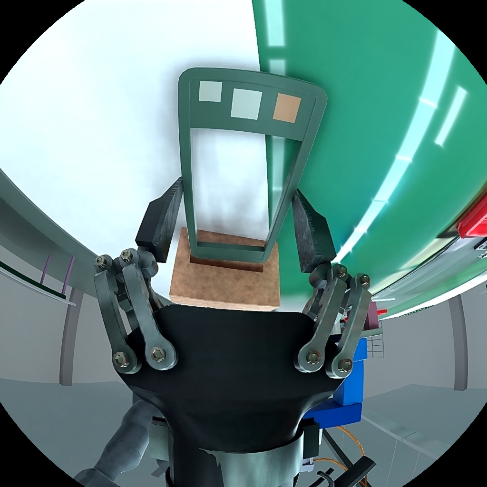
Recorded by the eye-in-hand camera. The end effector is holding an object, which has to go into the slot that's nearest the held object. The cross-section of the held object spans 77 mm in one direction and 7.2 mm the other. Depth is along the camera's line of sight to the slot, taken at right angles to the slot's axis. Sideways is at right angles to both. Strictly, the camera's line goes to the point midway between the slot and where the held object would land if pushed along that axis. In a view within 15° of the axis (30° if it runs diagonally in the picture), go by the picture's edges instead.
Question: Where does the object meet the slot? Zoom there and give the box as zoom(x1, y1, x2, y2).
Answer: zoom(170, 30, 450, 310)
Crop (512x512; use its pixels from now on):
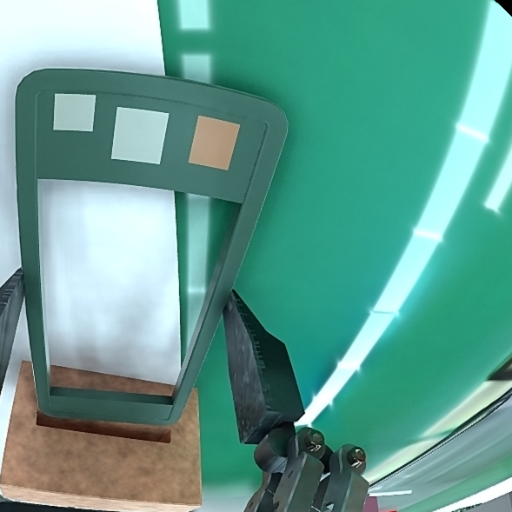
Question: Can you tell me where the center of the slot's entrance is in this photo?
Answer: (105, 427)
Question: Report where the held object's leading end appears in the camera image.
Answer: (108, 417)
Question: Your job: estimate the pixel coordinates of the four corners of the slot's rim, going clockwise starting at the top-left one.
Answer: (37, 409), (170, 428), (170, 443), (34, 425)
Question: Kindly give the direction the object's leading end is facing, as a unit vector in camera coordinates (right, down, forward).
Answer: [-0.13, 0.60, 0.79]
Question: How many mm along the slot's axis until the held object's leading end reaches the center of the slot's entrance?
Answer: 6.7 mm
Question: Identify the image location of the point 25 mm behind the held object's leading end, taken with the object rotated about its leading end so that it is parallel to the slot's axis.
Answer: (118, 397)
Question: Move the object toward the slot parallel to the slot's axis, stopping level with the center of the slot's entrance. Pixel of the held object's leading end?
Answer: (106, 421)
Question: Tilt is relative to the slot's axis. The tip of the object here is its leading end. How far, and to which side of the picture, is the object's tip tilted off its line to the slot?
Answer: 11° to the right
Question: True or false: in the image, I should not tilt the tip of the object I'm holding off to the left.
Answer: False
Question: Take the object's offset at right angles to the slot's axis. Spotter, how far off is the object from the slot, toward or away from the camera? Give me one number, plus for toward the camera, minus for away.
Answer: -3.7 mm
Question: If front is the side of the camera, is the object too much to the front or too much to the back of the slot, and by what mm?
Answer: Too much to the back, 3.7 mm.
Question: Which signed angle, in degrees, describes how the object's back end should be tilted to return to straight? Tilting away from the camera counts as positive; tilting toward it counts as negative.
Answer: -5°
